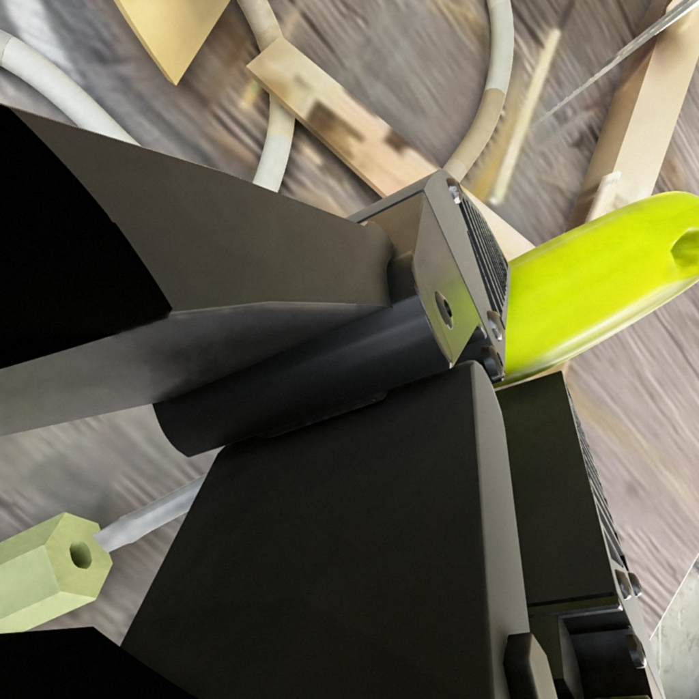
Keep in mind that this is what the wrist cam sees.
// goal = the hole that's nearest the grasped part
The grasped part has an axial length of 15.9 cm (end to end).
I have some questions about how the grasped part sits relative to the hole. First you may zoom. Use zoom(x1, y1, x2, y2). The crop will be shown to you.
zoom(20, 440, 220, 640)
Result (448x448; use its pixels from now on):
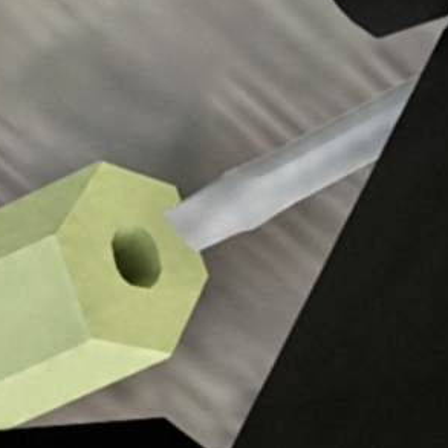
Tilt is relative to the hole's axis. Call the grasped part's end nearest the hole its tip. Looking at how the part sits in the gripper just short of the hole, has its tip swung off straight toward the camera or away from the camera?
Its tip has swung 7° toward the camera.
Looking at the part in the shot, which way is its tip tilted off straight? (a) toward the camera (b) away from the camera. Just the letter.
a
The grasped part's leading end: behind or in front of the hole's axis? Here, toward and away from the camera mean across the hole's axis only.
in front
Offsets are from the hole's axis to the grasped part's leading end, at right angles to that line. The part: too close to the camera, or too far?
Too close
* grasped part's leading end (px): (179, 232)
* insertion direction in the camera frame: [-0.89, 0.43, 0.12]
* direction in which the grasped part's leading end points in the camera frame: [-0.88, 0.47, -0.01]
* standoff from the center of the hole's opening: 8 mm
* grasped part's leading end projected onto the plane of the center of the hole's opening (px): (113, 263)
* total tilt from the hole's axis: 8 degrees
